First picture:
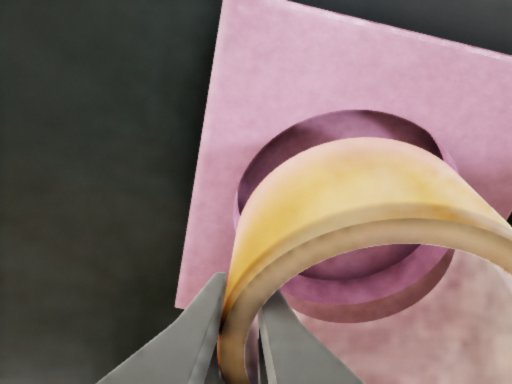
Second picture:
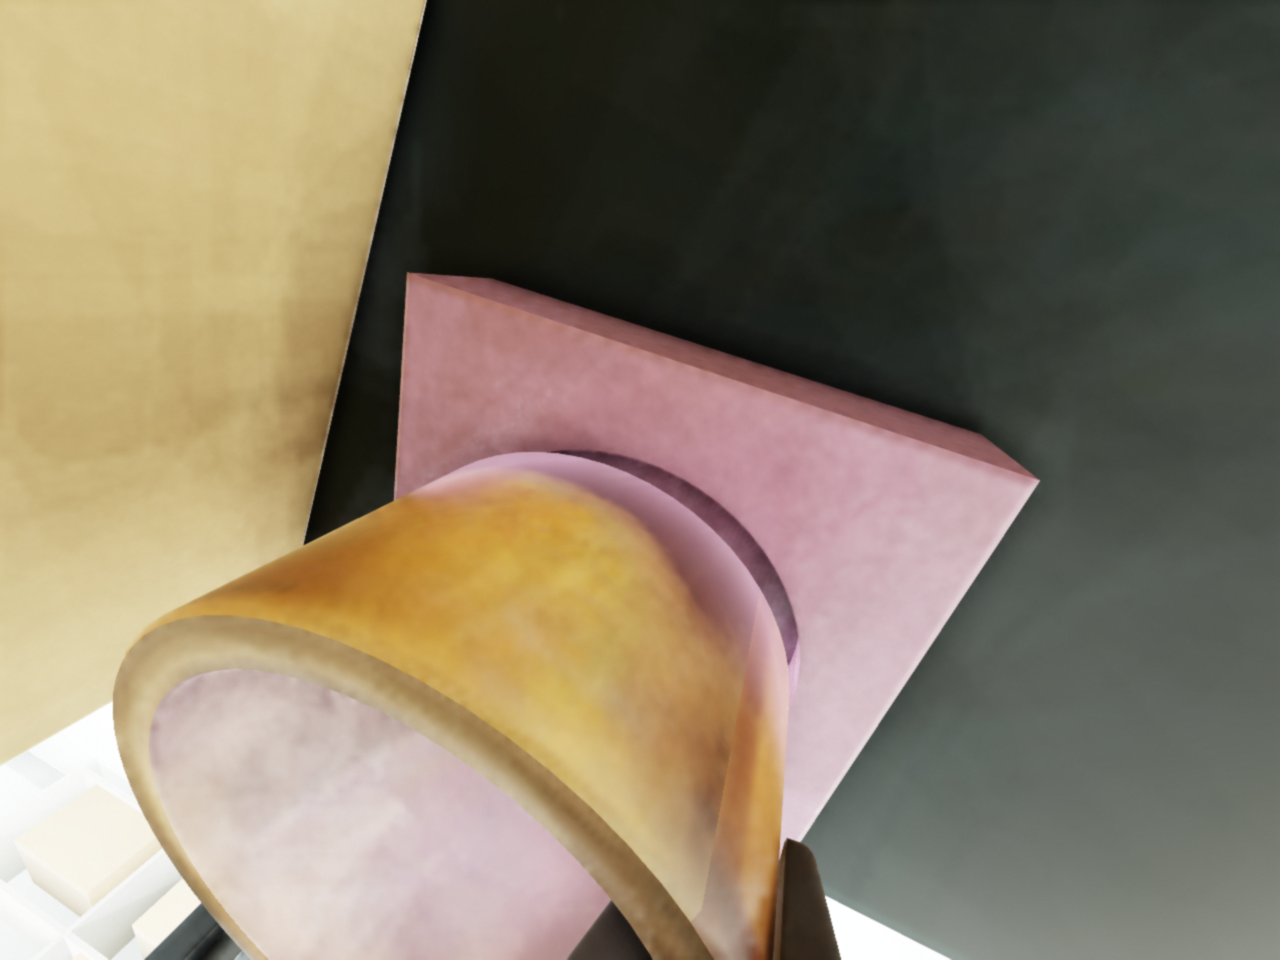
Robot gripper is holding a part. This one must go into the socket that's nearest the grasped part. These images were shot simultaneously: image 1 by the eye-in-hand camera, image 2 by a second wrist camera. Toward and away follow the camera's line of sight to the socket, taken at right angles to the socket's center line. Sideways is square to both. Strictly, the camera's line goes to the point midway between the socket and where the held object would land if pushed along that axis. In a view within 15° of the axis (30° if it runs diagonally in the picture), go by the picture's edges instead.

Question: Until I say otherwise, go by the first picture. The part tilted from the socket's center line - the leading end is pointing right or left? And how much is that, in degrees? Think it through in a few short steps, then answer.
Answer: Leading end at (353, 249)
30 mm back along its center line: (371, 311)
If it were straight, that would be at (371, 312)
The difference has a component of 0.9 px right
At about 3.6 px/mm, that's 0.9 / 3.6 = 0.2 mm
Its rear end leans asin(0.2 / 30) = 0° that way
Answer: 0°

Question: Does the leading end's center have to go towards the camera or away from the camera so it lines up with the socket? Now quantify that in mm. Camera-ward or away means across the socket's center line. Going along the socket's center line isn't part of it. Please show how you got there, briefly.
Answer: The first picture: leading end at (353, 249), socket at (345, 220)
The second picture: leading end at (569, 653), socket at (600, 632)
Let g be the gap along the axis, d the offset away from the first picture's camera, and s the offset to the right in the first picture
s ≈ -0.1 mm
In the first picture it looks 10.7 mm out along the axis: 0.54 g + 0.84 d = 10.7
In the second picture it looks 6.4 mm out along the axis: 0.68 g - 0.53 d + 0.51 s = 6.4
Solving: g = 12.9 mm, d = 4.4 mm
Answer: Towards, 4.4 mm

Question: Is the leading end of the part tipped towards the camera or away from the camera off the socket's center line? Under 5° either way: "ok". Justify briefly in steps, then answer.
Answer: Leading end at (353, 249)
30 mm back along its center line: (371, 311)
If it were straight, that would be at (371, 312)
The difference has a component of 1.0 px towards the camera
At about 2.62 px/mm, that's 1.0 / 2.62 = 0.4 mm
Its rear end leans asin(0.4 / 30) = 1° that way, so its leading end points away from the camera
Answer: ok
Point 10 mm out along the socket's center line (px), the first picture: (349, 234)
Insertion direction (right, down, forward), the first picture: [0.06, -0.46, 0.89]
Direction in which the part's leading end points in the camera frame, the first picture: [0.05, -0.45, 0.89]
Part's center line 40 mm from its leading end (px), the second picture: (429, 858)
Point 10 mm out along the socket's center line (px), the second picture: (581, 662)
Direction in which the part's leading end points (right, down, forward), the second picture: [0.31, -0.34, 0.89]
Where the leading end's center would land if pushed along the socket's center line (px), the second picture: (595, 615)
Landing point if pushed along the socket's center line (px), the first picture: (347, 229)
